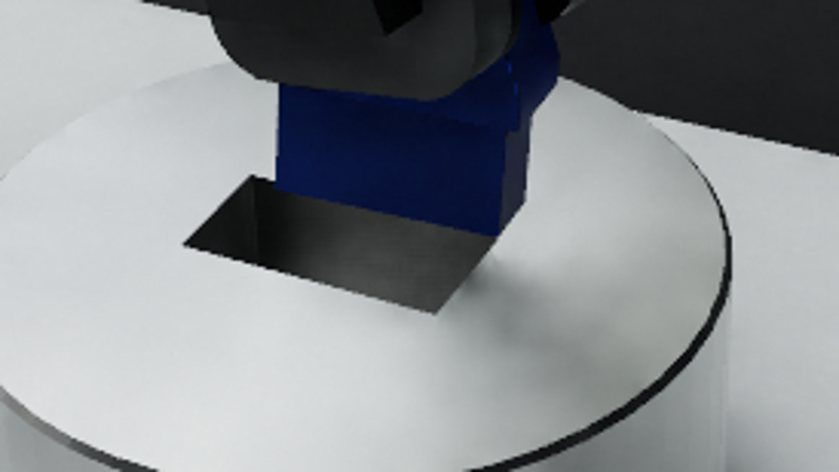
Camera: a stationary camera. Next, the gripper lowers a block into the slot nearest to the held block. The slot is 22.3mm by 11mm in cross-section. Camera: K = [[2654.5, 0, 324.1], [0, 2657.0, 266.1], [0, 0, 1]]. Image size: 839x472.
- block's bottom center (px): (400,195)
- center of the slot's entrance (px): (339,241)
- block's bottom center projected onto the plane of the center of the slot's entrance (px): (402,248)
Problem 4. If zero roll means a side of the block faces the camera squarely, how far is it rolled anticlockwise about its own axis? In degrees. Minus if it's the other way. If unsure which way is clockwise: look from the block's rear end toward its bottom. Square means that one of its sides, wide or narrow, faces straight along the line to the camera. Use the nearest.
-19
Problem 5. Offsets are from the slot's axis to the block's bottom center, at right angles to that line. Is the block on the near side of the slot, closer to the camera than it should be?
Yes
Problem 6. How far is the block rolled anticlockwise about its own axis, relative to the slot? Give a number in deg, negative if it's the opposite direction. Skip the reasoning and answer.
+7
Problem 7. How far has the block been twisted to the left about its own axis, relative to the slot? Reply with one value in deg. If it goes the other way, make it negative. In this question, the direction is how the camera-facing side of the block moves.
-7
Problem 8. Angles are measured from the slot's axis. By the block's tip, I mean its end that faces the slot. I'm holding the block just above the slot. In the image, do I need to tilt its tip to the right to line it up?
Yes
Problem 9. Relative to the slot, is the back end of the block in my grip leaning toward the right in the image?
Yes
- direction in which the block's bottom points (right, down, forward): [-0.04, 0.87, 0.48]
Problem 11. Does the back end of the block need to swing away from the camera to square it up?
No
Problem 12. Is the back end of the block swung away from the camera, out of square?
Yes
